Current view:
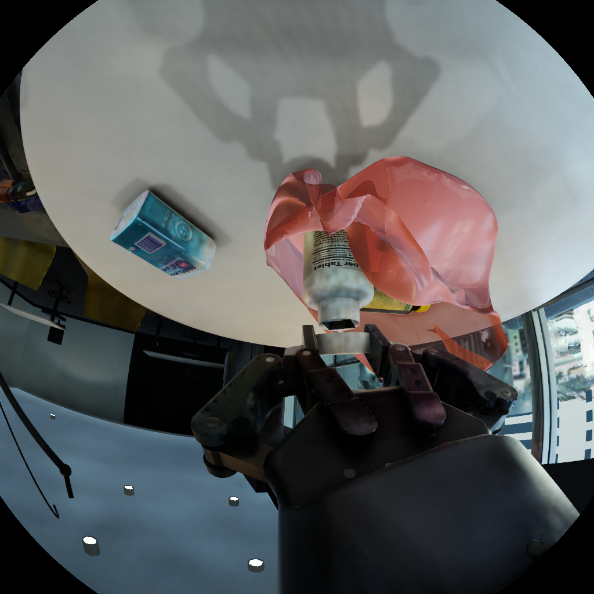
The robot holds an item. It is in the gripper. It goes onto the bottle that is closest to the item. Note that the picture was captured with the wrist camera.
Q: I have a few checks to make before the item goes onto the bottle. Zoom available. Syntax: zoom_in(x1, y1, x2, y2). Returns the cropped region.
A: zoom_in(300, 270, 400, 370)
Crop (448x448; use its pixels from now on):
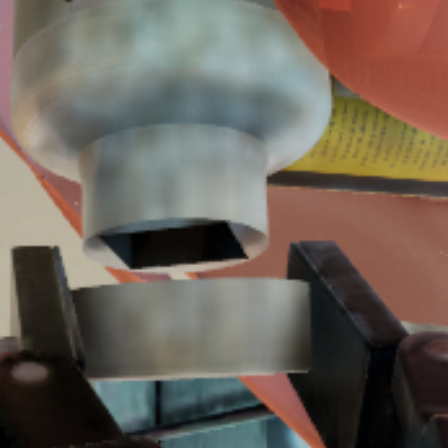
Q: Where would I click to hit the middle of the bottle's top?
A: (176, 247)
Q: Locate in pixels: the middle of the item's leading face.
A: (179, 292)
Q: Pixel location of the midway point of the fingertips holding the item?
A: (170, 300)
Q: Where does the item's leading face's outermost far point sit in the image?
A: (179, 302)
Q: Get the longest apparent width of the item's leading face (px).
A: 260
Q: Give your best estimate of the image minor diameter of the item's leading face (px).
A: 23
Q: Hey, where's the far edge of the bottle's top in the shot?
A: (176, 273)
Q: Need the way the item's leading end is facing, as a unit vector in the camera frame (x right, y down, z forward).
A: [-0.01, -0.97, 0.24]
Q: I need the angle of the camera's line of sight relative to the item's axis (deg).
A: 85
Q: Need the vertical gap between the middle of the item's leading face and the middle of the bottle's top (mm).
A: 11.0
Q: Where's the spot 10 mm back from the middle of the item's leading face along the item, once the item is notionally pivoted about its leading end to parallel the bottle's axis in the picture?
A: (180, 357)
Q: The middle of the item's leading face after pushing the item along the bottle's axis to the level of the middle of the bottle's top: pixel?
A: (177, 223)
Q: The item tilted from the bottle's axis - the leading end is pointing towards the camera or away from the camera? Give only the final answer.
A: Towards
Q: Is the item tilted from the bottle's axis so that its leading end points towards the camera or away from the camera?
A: Towards
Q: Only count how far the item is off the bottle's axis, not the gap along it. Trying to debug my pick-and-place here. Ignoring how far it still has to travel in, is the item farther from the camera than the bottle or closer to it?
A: Closer
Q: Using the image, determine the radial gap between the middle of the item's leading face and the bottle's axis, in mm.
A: 12.8
